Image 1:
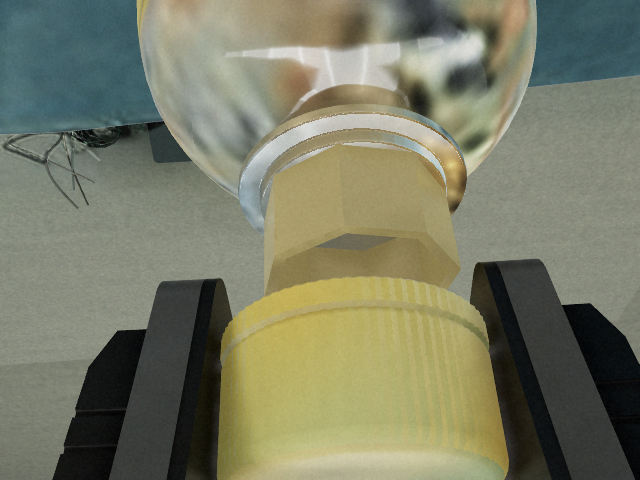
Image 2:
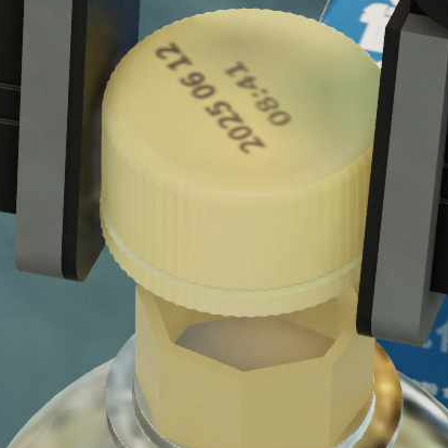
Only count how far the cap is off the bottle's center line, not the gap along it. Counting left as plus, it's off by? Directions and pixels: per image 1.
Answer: 1.6 mm
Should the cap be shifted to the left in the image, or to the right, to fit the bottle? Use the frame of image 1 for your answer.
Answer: It should be shifted to the right.
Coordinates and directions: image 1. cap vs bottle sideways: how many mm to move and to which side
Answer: 1.6 mm, right
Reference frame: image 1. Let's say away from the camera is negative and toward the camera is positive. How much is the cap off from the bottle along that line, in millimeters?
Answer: +1.8 mm
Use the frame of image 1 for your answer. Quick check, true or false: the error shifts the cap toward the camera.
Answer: True
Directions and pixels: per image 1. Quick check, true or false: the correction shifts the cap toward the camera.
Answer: False
